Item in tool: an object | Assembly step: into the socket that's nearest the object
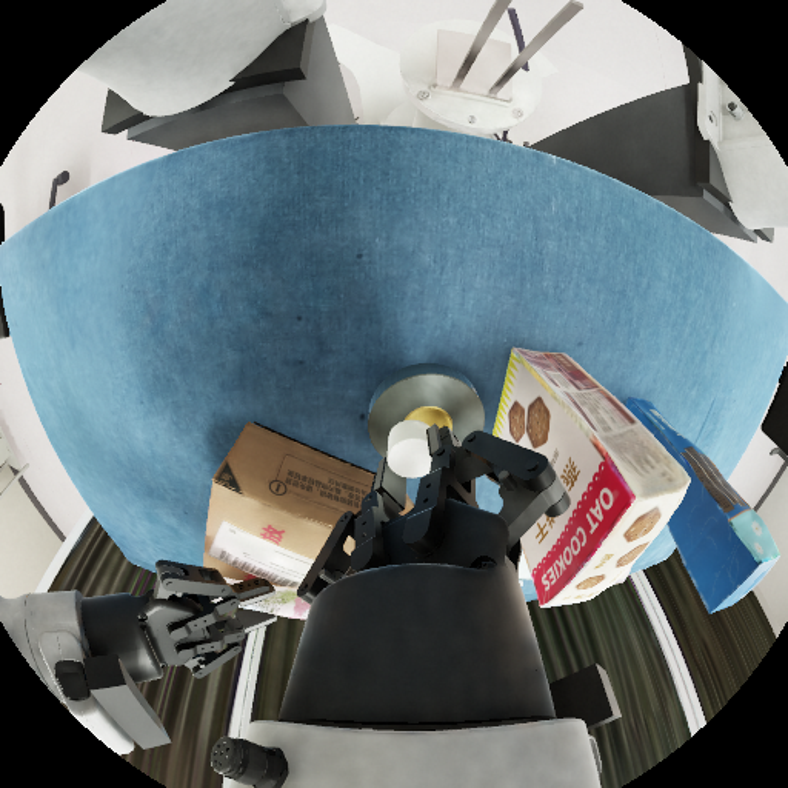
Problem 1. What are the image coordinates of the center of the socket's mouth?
[427, 427]

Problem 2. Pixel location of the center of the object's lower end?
[411, 437]

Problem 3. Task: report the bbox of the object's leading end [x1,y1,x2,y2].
[388, 419, 433, 454]

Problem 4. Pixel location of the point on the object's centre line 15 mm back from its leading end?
[412, 451]

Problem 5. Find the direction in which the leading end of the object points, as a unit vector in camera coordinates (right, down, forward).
[-0.02, -0.49, 0.87]

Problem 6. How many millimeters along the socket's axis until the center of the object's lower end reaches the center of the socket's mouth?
13.9 mm

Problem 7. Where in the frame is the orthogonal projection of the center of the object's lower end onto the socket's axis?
[429, 439]

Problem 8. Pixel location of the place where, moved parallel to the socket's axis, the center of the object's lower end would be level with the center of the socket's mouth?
[409, 426]
